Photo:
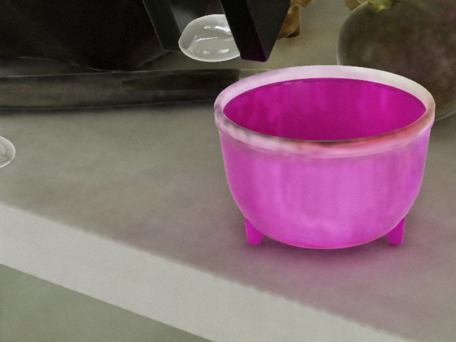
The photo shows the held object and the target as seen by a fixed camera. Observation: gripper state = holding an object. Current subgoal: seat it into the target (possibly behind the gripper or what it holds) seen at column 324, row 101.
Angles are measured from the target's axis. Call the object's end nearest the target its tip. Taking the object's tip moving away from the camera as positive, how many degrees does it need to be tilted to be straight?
-6°

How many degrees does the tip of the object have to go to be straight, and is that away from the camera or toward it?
6°, toward the camera

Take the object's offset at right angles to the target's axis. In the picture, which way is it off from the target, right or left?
left

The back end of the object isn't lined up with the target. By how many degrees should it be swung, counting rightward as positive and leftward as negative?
+2°

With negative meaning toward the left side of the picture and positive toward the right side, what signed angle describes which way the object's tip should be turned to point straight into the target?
-2°
